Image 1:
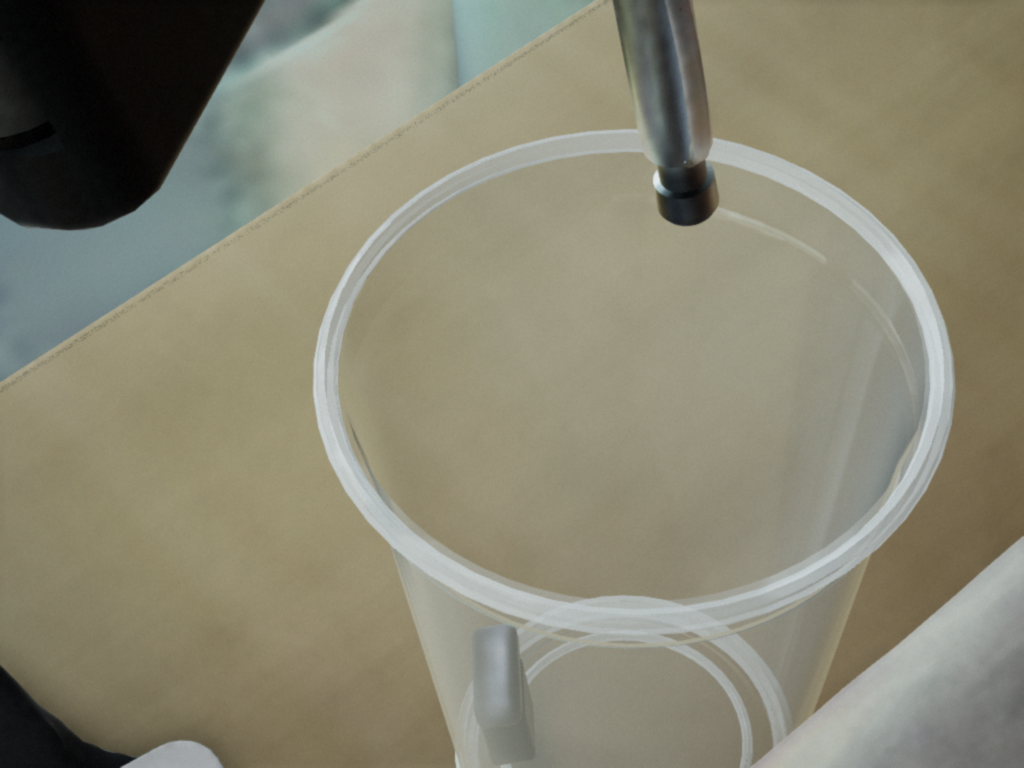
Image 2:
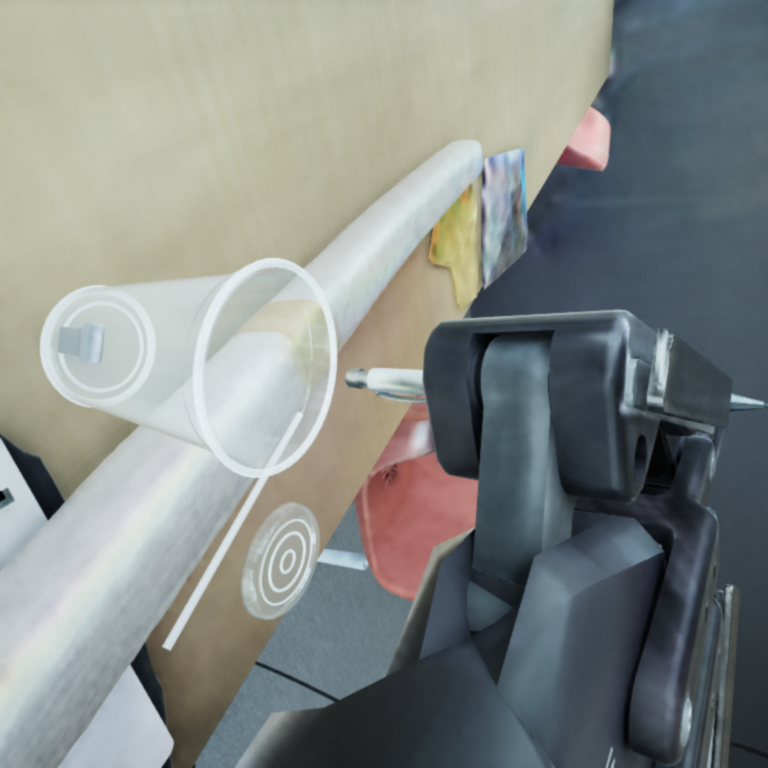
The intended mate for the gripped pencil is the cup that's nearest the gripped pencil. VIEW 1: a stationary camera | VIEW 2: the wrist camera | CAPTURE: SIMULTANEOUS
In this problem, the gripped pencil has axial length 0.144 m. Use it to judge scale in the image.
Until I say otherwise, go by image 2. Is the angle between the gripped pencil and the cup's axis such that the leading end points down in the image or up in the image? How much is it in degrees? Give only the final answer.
down, 3 degrees

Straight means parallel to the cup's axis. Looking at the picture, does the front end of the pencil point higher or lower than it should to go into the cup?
lower

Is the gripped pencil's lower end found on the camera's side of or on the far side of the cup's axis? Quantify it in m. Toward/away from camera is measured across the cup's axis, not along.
far side, 0.007 m

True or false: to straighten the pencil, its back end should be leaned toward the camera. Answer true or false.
false

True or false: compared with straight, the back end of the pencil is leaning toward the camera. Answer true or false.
true
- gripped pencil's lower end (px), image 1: (689, 207)
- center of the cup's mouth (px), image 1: (632, 352)
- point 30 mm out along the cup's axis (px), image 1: (634, 212)
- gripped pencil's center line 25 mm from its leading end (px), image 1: (664, 67)
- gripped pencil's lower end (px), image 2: (350, 378)
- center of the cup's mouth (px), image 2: (281, 370)
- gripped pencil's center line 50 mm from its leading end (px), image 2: (458, 384)
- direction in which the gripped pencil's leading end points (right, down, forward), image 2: [-0.82, -0.05, 0.57]
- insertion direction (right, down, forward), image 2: [-0.89, -0.11, 0.44]
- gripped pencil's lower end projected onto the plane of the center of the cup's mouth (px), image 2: (291, 370)
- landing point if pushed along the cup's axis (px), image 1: (682, 348)

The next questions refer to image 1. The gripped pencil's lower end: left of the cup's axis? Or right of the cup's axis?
right

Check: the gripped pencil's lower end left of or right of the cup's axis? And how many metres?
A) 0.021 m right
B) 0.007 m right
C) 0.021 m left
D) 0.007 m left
B
